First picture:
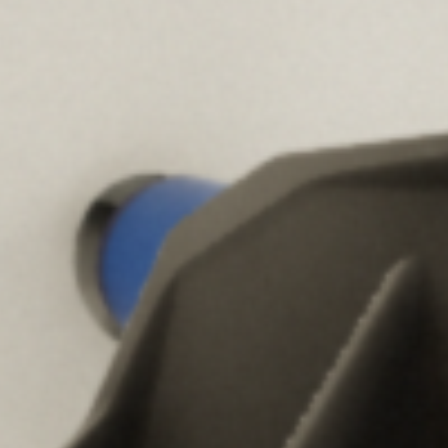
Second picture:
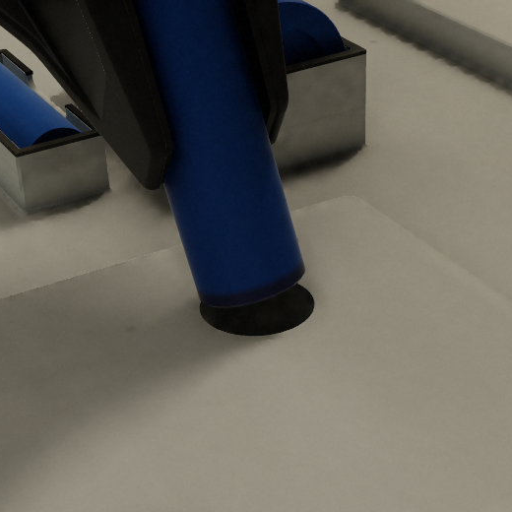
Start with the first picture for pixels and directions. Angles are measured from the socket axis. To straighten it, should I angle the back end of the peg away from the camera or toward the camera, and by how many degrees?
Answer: Away from the camera, 9 degrees

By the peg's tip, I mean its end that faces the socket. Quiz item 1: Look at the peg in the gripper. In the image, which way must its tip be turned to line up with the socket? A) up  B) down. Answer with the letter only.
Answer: B

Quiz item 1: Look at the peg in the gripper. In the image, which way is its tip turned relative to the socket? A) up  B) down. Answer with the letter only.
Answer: A
